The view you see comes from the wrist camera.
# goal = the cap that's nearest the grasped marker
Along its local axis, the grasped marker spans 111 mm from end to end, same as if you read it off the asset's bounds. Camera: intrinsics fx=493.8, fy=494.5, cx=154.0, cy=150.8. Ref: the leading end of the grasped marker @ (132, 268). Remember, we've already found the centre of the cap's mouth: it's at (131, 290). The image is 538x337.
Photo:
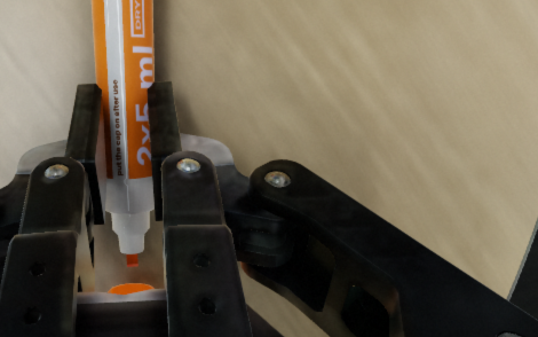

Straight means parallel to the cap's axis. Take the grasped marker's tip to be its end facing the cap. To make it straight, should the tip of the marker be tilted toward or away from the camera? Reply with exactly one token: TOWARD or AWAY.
TOWARD

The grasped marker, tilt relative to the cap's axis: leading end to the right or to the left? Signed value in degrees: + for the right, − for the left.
0

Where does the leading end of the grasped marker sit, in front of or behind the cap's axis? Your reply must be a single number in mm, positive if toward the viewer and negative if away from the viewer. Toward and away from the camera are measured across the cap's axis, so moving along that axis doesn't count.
3.1

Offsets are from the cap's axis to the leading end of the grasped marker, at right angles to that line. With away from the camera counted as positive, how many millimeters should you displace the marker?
3.1 mm
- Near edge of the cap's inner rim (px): (131, 296)
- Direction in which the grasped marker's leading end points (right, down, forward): [0.03, 0.99, 0.11]
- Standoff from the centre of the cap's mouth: 7.7 mm
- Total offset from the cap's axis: 3.1 mm
